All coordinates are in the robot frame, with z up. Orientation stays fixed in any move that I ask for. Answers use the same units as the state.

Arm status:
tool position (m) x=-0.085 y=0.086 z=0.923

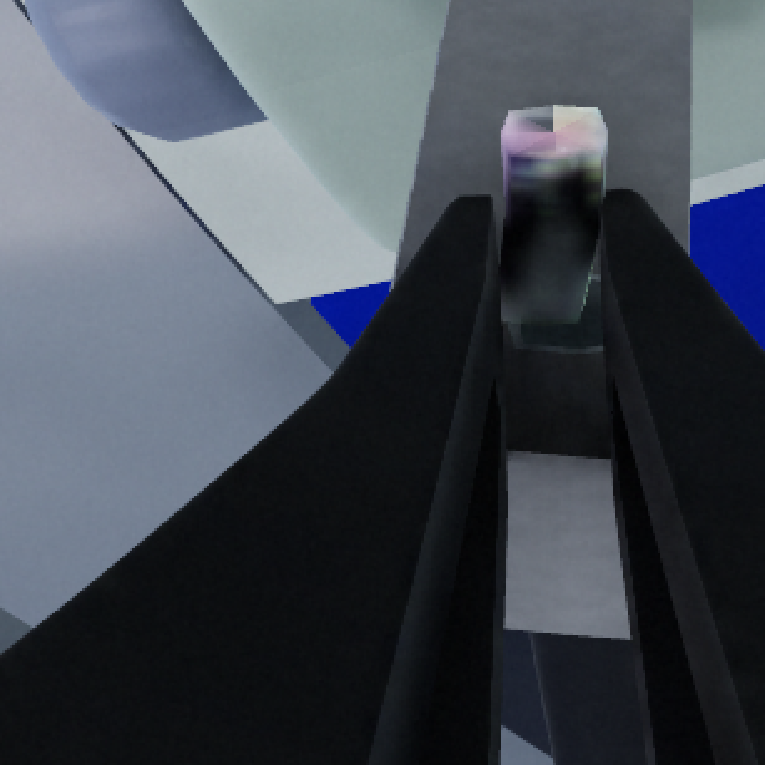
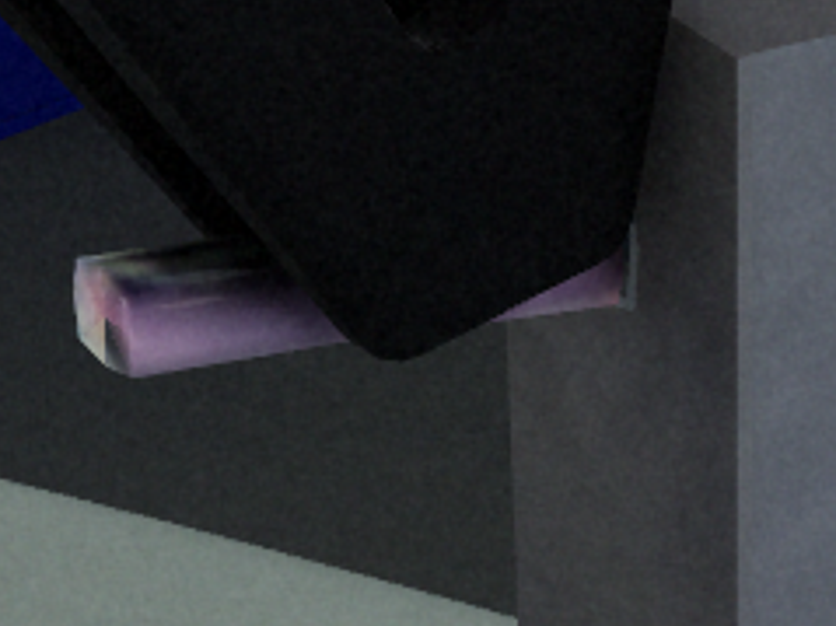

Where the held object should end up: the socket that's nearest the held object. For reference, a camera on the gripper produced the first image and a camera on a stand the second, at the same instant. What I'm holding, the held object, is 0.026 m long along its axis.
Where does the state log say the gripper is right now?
x=-0.085 y=0.086 z=0.923
